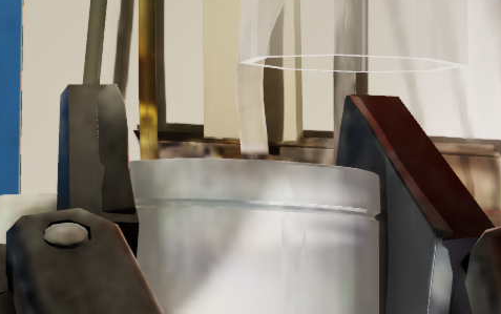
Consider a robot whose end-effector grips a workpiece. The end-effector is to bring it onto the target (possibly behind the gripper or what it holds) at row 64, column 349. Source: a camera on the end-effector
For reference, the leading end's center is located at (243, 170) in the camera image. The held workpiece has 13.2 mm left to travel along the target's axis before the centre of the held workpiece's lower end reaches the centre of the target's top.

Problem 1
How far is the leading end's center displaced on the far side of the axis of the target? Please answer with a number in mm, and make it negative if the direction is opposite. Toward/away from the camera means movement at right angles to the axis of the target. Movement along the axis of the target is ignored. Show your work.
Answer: Leading end at (243, 170), target at (349, 64)
Gap along the axis ≈ 13.2 mm
Pushed straight on, it lands at (245, 59)
Its miss has a component of 2.3 px nearer to the camera
Scale that way ≈ 0.67 px/mm
Offset = 2.3 / 0.67 = 3.4 mm
So: -3.4

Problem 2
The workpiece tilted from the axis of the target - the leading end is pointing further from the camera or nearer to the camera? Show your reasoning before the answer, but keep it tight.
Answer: If it were straight, the workpiece would be seen about 90° from end-on
It's seen about 85° from end-on
Its tail end leans 90 - 85 = 5° nearer to the camera, so its leading end points further from the camera
So: further
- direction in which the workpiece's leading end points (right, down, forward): [0.05, -0.97, 0.22]
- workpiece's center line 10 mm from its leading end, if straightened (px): (242, 256)
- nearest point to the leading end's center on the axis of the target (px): (349, 174)
